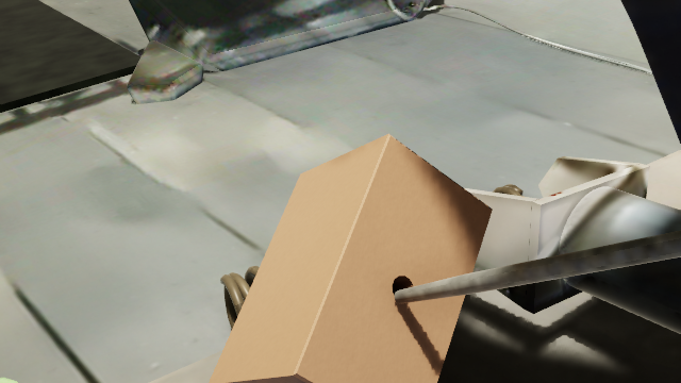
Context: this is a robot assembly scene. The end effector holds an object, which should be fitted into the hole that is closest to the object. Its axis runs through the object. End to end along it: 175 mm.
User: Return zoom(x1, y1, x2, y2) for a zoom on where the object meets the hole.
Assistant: zoom(360, 220, 500, 360)
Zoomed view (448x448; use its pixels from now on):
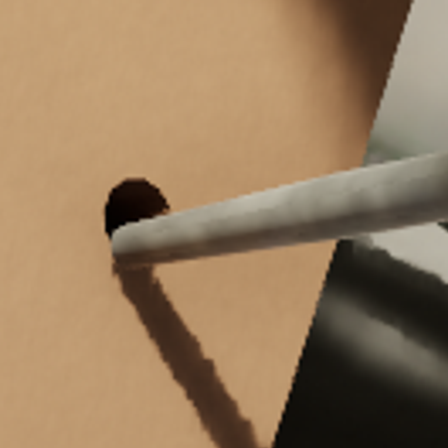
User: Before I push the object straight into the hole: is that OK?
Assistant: Not yet. Tilt the object's back end 5° toward the viewer, pivoting on its leading end. Move the object 1.6 mm toward the top of the picture and 2.3 mm away from the viewer. Then slide it straight in.
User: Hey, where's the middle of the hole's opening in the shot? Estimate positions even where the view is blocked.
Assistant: [138, 220]
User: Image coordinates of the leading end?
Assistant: [126, 247]
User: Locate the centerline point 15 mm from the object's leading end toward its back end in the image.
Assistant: [277, 218]
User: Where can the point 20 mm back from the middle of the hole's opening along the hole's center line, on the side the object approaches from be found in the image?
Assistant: [324, 179]
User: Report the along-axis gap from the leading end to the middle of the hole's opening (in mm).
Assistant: 1.0
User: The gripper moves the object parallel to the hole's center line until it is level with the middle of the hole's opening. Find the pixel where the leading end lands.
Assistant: [117, 249]
